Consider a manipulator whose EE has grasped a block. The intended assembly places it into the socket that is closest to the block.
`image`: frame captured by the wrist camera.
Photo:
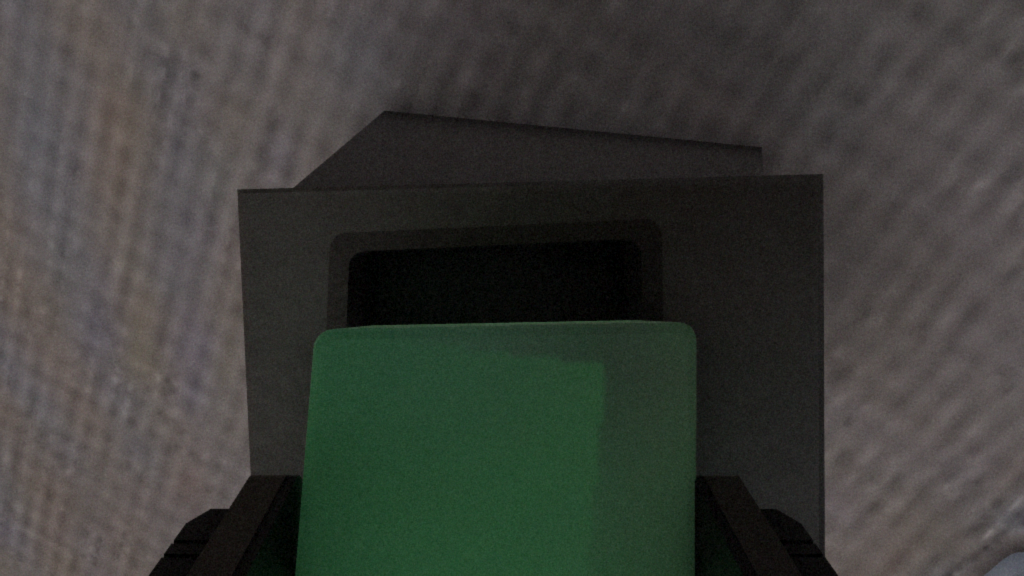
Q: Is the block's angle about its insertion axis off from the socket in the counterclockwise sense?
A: No.

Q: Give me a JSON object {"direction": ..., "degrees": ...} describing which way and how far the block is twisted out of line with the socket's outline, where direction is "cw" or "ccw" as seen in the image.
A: {"direction": "cw", "degrees": 2}

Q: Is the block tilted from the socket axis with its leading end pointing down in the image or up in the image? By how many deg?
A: down, 5°

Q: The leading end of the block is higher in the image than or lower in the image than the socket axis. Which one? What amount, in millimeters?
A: lower, 13.7 mm
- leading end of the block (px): [493, 462]
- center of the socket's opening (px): [489, 386]
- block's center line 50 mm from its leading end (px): [495, 516]
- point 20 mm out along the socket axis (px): [490, 406]
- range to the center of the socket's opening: 19.8 cm
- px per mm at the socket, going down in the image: 5.3
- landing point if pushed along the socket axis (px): [492, 458]
